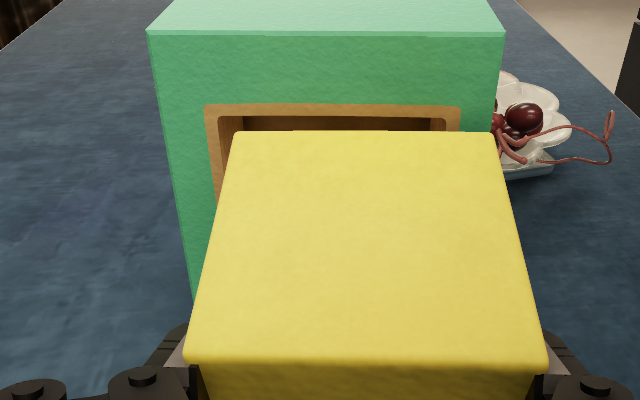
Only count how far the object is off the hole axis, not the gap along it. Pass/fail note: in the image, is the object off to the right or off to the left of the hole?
Off to the right
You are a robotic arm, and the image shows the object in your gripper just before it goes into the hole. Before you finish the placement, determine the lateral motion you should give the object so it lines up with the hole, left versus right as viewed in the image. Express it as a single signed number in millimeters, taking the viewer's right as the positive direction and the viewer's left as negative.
-9.3 mm
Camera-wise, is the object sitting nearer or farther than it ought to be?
nearer
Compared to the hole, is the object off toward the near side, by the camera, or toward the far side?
Toward the near side, 8.4 mm.
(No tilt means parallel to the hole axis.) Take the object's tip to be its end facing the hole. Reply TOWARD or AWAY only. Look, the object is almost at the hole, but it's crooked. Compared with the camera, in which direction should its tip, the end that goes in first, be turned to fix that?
AWAY
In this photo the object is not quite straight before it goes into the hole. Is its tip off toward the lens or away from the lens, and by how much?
Toward the lens, 10°
